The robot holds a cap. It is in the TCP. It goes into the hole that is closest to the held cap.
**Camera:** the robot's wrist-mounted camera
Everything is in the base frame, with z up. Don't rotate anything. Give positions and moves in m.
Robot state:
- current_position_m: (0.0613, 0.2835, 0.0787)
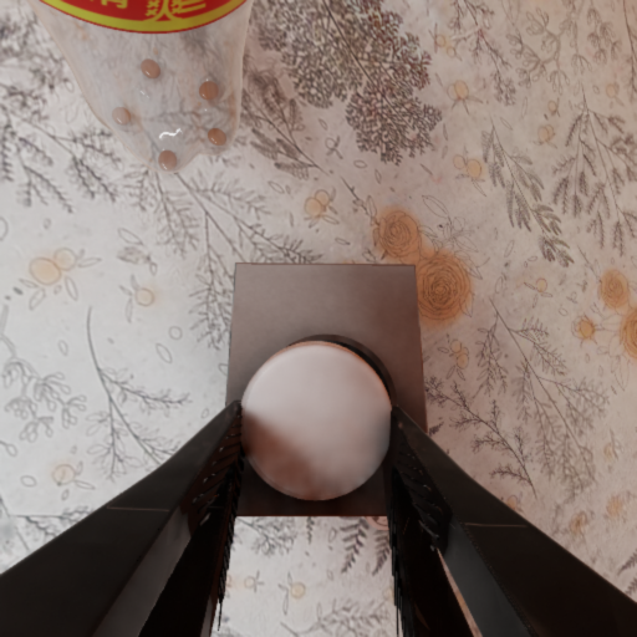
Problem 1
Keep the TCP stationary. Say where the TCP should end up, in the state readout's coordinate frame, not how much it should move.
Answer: (0.0613, 0.2835, 0.0787)
